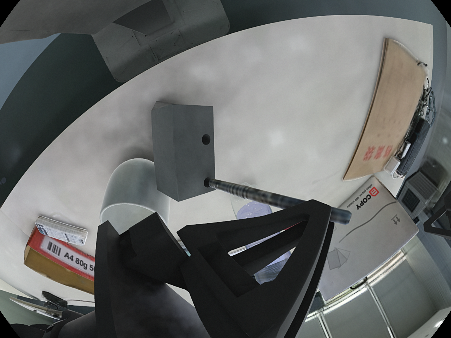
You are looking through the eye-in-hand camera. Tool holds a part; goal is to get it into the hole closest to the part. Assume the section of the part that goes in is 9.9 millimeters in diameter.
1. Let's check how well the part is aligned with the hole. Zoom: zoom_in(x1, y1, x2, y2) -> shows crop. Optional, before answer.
zoom_in(180, 130, 280, 230)
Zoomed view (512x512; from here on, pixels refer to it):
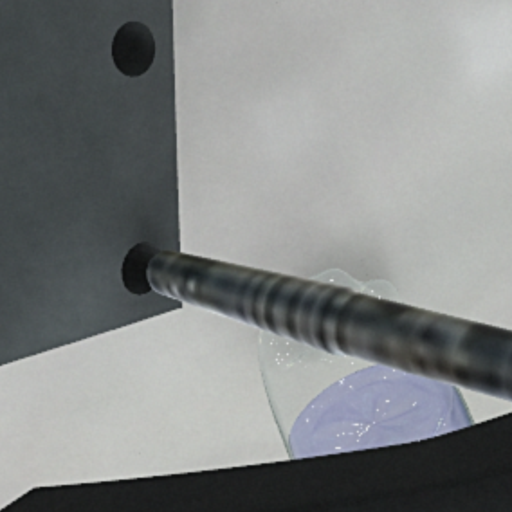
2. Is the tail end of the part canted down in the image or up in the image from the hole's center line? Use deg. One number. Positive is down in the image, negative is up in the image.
-1
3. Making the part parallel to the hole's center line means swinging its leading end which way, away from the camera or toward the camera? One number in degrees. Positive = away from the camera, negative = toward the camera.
-5
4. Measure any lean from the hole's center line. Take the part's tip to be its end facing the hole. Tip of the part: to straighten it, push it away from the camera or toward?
Toward
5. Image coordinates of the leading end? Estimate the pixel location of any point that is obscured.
[161, 270]
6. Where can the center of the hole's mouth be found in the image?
[142, 268]
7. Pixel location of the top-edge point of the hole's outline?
[150, 242]
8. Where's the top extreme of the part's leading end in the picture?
[167, 249]
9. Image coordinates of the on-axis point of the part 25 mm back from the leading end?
[247, 294]
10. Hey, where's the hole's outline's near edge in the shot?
[122, 262]
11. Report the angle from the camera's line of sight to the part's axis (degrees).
38°
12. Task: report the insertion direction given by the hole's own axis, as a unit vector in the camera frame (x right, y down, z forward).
[-0.70, -0.14, 0.70]
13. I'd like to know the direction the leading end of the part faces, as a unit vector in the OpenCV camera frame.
[-0.65, -0.11, 0.75]
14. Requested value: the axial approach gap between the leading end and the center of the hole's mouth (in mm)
5.2 mm
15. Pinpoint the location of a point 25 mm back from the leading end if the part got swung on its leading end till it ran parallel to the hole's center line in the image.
[255, 298]
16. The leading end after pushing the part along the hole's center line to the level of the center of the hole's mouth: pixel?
[143, 265]
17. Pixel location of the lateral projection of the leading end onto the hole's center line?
[159, 273]
